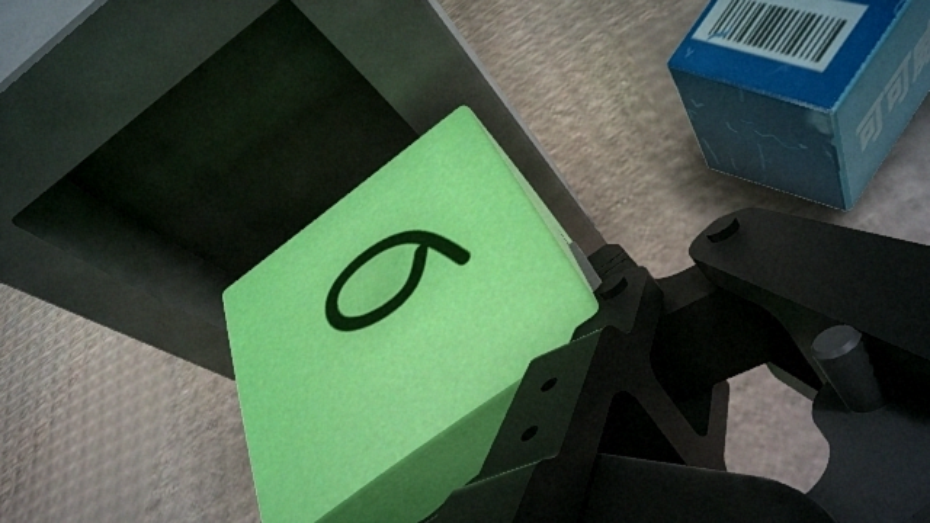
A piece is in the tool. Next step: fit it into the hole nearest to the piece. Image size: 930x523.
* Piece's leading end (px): [421, 274]
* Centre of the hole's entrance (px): [267, 206]
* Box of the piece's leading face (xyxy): [217, 99, 587, 400]
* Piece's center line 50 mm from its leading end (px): [489, 430]
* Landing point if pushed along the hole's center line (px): [405, 236]
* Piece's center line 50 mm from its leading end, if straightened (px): [492, 443]
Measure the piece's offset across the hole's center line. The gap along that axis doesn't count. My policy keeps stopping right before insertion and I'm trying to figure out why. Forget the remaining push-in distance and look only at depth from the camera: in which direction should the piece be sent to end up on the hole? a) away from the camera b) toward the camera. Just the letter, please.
b
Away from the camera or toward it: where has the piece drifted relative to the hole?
Away from it
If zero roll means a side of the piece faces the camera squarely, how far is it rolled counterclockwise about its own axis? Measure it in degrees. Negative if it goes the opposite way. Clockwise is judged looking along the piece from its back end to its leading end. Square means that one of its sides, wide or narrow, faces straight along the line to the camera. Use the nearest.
18
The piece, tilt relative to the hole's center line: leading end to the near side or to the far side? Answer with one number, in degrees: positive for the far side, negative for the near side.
7
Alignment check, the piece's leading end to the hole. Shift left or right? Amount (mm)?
Left, 29.7 mm
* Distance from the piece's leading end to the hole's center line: 39.4 mm
